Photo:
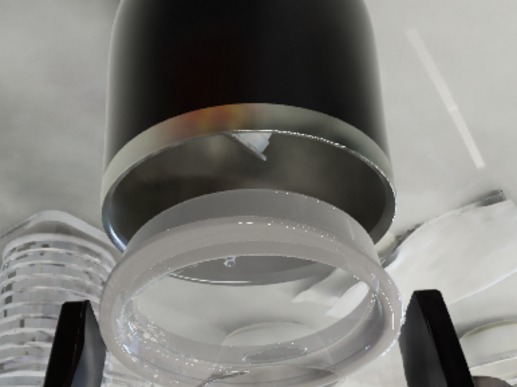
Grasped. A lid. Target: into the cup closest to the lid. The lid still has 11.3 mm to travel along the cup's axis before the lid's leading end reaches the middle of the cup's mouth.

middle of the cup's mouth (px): (249, 226)
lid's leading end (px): (251, 283)
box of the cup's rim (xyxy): [107, 135, 387, 283]
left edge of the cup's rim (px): (110, 233)
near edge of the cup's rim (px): (245, 133)
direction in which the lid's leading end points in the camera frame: [-0.06, -0.79, 0.61]
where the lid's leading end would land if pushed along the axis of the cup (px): (249, 246)
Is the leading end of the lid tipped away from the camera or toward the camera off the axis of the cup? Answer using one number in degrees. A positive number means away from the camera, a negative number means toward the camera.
12
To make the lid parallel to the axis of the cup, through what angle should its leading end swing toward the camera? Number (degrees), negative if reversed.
12
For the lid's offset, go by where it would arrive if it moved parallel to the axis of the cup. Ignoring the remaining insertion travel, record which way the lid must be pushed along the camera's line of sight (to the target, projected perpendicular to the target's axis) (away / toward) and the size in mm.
Toward, 12 mm
